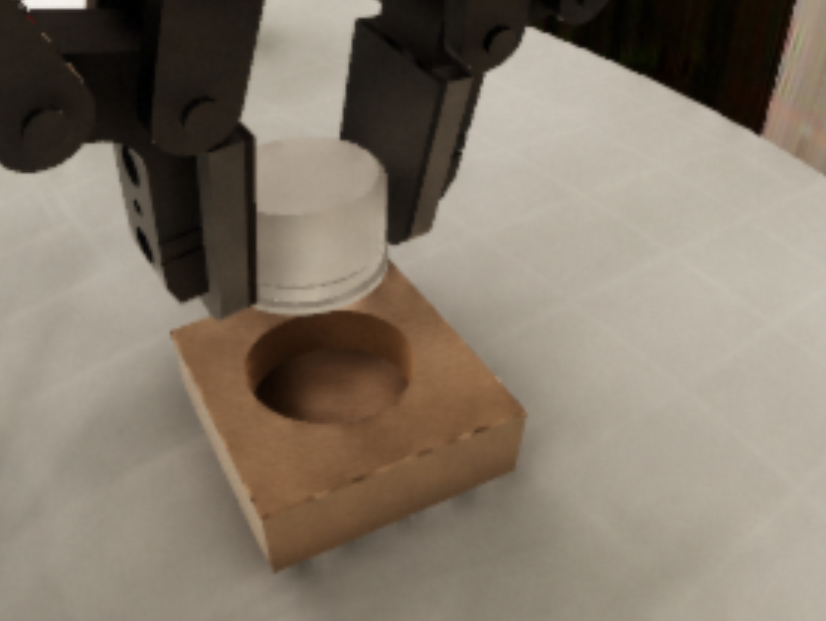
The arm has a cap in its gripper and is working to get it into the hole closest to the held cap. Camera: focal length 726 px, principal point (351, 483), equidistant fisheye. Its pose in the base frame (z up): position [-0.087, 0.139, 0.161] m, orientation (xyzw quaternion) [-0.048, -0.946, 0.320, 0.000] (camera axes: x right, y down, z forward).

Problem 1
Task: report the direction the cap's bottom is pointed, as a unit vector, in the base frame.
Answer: [0.03, -0.05, -1.00]
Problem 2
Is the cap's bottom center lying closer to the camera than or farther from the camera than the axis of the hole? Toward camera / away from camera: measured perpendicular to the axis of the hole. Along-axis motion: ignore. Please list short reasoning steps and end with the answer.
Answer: Bottom at (301, 258), hole at (329, 361)
Gap along the axis ≈ 23.9 mm
Pushed straight in, it lands at (310, 354)
Its miss has a component of 8.9 px farther from the camera
Scale that way ≈ 3.31 px/mm
Offset = 8.9 / 3.31 = 2.7 mm
Final answer: farther
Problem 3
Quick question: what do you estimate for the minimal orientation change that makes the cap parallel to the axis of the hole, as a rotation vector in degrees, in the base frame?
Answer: [3, 2, 0]
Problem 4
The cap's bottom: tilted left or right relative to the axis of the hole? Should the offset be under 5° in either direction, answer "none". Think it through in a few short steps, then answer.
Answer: Bottom at (301, 258)
10 mm back along its center line: (298, 213)
If it were straight, that would be at (296, 212)
The difference has a component of 1.7 px right
At about 5.77 px/mm, that's 1.7 / 5.77 = 0.3 mm
Its back end leans asin(0.3 / 10) = 2° that way, so its bottom points left
Final answer: none
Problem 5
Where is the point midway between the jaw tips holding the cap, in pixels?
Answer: (300, 217)
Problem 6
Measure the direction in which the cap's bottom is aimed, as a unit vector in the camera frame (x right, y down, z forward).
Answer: [0.00, 0.57, 0.82]
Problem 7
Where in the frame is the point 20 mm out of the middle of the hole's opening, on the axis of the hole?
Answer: (323, 282)
